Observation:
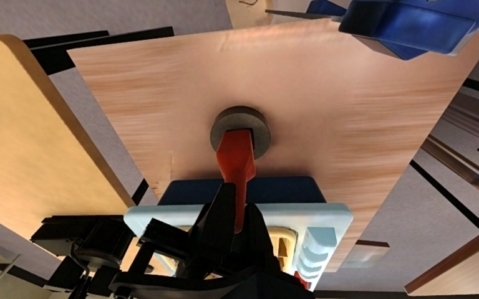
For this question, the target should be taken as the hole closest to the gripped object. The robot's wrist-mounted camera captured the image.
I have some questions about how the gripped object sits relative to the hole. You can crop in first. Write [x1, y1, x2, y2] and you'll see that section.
[190, 100, 300, 210]
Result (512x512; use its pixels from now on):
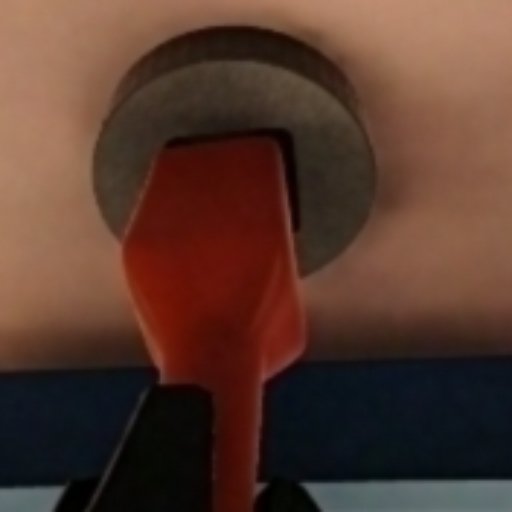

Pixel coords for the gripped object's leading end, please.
[223, 198]

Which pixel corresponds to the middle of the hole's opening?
[233, 188]

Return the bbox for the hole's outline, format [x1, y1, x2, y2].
[159, 125, 301, 243]

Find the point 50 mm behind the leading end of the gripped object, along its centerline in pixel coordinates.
[213, 332]

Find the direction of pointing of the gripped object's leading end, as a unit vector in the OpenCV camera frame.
[0.03, -0.56, 0.83]

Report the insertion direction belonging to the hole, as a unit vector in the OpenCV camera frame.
[0.04, -0.61, 0.79]

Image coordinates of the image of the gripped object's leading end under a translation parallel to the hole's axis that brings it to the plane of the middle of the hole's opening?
[225, 178]

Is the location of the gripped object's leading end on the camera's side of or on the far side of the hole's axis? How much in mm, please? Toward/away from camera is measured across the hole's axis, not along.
Camera's side, 3 mm

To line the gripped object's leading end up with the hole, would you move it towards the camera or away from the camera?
Away

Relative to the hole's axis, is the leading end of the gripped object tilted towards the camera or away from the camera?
Away

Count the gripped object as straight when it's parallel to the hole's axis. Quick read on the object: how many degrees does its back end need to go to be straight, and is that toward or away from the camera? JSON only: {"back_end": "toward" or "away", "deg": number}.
{"back_end": "away", "deg": 4}

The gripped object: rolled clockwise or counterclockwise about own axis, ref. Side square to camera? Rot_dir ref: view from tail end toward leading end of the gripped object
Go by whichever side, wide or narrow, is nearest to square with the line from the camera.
Counterclockwise

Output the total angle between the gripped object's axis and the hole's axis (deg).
4°
